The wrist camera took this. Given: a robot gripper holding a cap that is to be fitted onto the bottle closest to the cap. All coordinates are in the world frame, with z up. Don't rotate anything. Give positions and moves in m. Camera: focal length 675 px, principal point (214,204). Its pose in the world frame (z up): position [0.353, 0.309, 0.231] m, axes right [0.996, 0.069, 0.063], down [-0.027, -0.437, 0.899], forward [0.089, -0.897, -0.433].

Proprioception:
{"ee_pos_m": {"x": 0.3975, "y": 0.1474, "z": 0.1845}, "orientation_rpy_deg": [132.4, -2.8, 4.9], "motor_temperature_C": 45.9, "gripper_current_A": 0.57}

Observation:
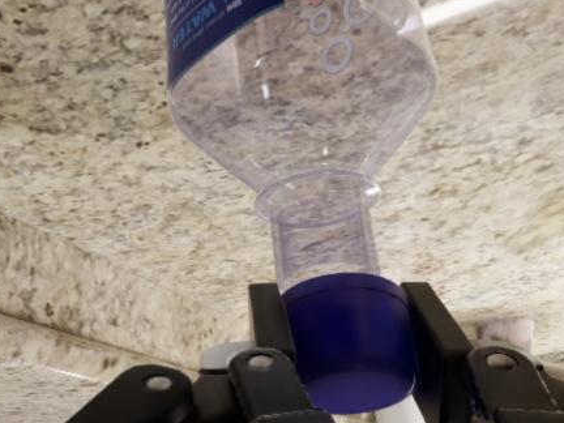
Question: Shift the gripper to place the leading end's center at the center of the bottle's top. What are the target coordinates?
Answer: {"x": 0.3955, "y": 0.1486, "z": 0.1781}
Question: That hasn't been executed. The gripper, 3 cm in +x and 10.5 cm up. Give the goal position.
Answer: {"x": 0.4275, "y": 0.1474, "z": 0.2895}
